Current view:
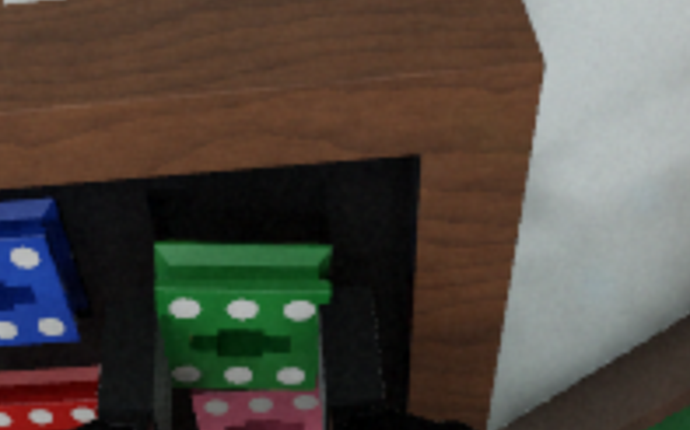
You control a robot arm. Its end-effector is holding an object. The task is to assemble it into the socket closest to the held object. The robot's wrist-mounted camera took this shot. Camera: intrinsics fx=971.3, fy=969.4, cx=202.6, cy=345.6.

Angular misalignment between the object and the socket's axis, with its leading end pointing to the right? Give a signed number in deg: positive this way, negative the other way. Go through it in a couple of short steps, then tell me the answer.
Leading end at [240, 288]
10 mm back along its center line: [240, 338]
If it were straight, that would be at [240, 335]
The difference has a component of 0.4 px to the right
At about 6.58 px/mm, that's 0.4 / 6.58 = 0.1 mm
Its tail end leans asin(0.1 / 10) = 1° that way, so its leading end points to the left
=> -1

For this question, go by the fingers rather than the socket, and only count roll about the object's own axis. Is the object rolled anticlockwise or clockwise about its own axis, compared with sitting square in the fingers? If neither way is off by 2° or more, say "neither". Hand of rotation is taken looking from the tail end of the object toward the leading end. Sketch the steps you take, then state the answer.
Across its leading end, its midline runs from [162, 287] to [317, 289]
Square in the fingers, that would run from [163, 292] to [317, 284]
So it's rolled about 6° clockwise
=> clockwise

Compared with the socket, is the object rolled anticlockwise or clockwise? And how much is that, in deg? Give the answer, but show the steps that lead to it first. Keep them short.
Across its leading end, its midline runs from [162, 287] to [317, 289]
Matched to the socket, that would run from [163, 293] to [317, 283]
So it's rolled about 8° clockwise
=> clockwise, 8°
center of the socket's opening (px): [243, 248]
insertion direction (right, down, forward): [0.03, -0.76, 0.65]
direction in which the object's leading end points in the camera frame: [0.02, -0.80, 0.60]

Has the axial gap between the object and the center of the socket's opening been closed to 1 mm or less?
no
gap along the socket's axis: 9.1 mm
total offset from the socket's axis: 0.5 mm
